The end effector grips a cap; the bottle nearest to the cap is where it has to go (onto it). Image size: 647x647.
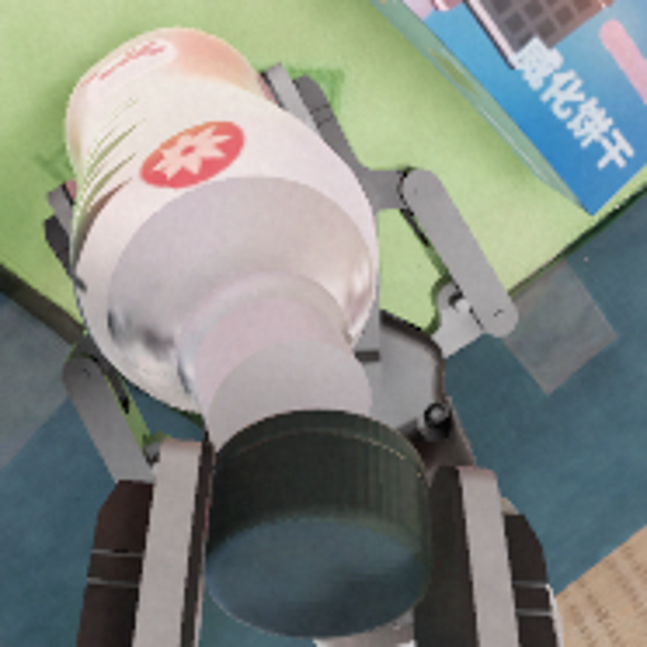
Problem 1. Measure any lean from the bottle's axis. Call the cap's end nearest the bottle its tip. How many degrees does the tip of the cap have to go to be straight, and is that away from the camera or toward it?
3°, away from the camera
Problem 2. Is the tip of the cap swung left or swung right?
It's swung right.
